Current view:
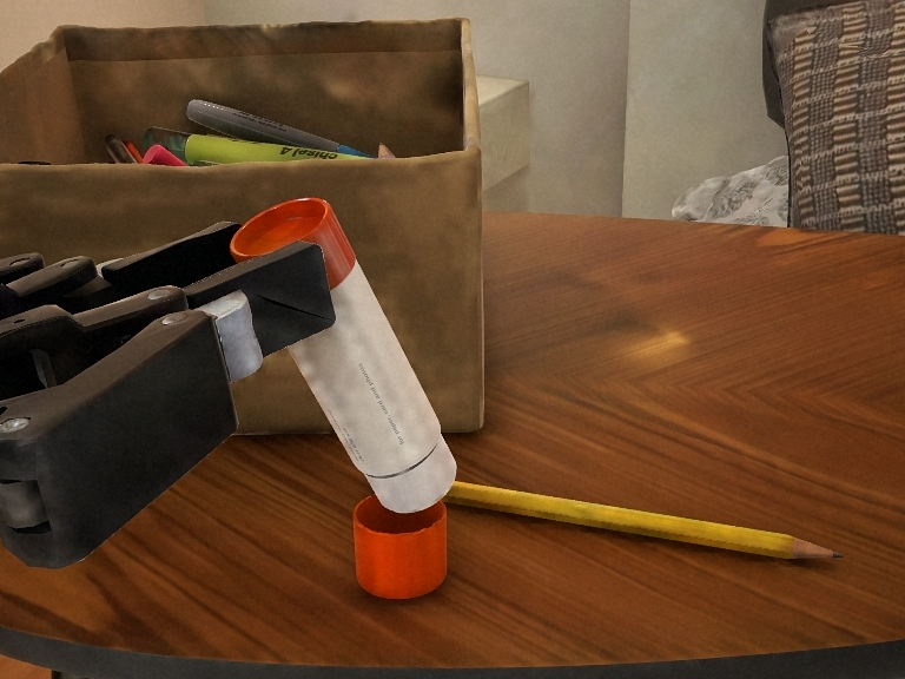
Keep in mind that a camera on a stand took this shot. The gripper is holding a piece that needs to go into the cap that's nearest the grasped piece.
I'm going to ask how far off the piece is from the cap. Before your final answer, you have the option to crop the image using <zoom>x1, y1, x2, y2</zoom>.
<zoom>200, 230, 590, 620</zoom>
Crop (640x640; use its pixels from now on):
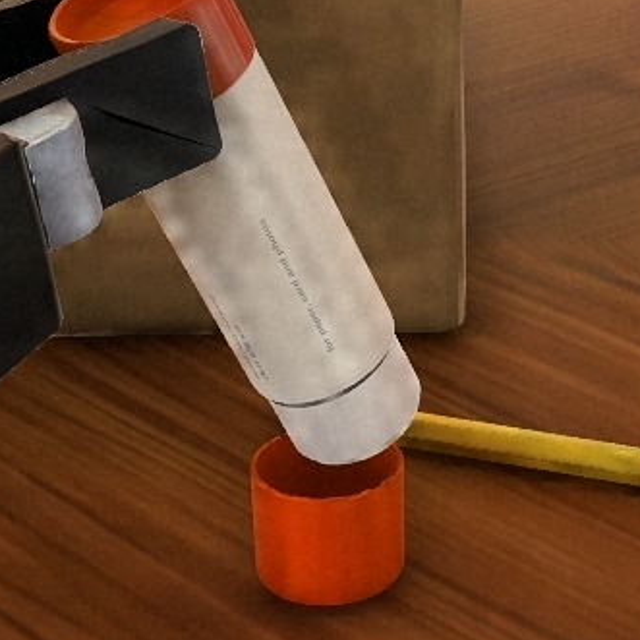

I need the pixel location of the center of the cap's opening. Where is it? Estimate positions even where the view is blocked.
(326, 462)

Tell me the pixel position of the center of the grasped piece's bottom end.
(362, 422)

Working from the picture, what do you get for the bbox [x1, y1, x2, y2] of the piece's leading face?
[303, 376, 421, 469]

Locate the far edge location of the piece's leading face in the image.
(356, 382)

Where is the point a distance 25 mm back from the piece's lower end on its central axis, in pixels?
(306, 321)

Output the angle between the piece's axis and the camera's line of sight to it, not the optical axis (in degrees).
52.4

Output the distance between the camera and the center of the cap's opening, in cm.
40.2 cm

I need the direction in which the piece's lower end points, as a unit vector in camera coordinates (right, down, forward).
[0.37, 0.75, 0.54]

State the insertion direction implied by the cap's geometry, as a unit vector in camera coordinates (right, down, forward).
[0.02, 0.91, 0.41]

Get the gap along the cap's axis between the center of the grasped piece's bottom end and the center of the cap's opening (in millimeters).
8.9

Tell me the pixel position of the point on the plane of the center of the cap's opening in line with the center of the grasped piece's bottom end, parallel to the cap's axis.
(363, 465)

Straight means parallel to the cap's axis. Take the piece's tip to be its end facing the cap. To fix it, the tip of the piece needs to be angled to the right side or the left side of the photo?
It needs to be angled to the left side.

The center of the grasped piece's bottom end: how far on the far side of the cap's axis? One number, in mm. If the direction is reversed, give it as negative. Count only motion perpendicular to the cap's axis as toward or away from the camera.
-1.5

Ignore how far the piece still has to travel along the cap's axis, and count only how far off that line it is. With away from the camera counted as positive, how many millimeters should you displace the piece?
1.5 mm

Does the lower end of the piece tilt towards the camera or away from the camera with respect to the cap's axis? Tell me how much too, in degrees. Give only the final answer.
10.3° away

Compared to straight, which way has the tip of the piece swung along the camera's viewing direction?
Away from the camera

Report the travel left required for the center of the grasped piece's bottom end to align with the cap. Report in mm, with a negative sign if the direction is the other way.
6.6

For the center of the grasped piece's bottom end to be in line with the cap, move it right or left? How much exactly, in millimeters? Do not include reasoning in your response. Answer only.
6.6 mm left
